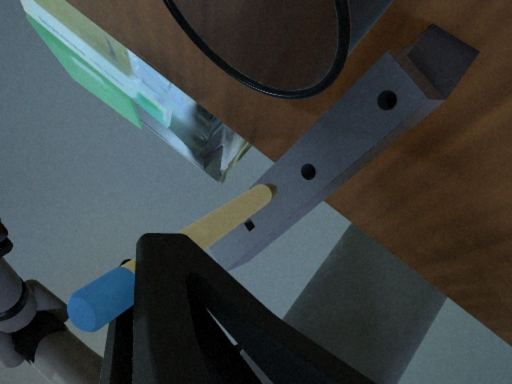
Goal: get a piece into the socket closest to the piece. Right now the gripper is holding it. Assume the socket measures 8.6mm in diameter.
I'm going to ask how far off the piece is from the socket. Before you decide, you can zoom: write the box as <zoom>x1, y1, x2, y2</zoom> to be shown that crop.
<zoom>200, 120, 340, 260</zoom>
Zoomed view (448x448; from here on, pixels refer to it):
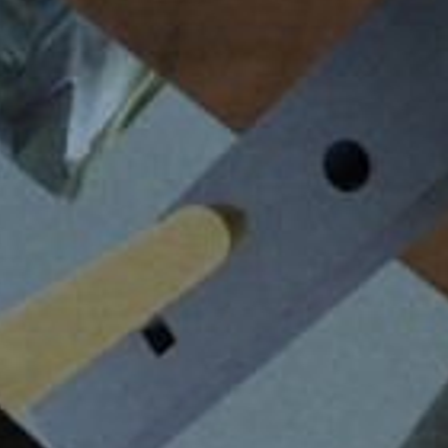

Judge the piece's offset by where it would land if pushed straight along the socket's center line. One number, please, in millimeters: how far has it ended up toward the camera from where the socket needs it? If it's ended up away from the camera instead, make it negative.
-1.5 mm

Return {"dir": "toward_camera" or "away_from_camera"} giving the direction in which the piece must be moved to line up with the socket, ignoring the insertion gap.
{"dir": "toward_camera"}

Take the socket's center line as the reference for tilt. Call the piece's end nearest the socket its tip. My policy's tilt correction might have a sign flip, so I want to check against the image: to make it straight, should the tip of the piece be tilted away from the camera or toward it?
The tip should be tilted toward the camera.

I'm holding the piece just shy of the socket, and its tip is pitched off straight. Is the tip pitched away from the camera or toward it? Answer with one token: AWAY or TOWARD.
AWAY

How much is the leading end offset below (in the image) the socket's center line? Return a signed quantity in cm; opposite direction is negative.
0.34

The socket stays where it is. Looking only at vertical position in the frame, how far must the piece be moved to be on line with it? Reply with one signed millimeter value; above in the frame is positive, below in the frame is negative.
+3.4 mm

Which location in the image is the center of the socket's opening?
[346, 165]

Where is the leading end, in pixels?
[242, 213]

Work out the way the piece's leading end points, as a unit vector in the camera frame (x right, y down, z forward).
[0.40, -0.25, 0.88]

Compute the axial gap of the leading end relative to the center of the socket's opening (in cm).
2.81

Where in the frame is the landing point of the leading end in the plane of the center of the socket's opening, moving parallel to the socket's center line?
[343, 188]

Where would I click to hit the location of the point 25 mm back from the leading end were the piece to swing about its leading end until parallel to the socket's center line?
[130, 241]
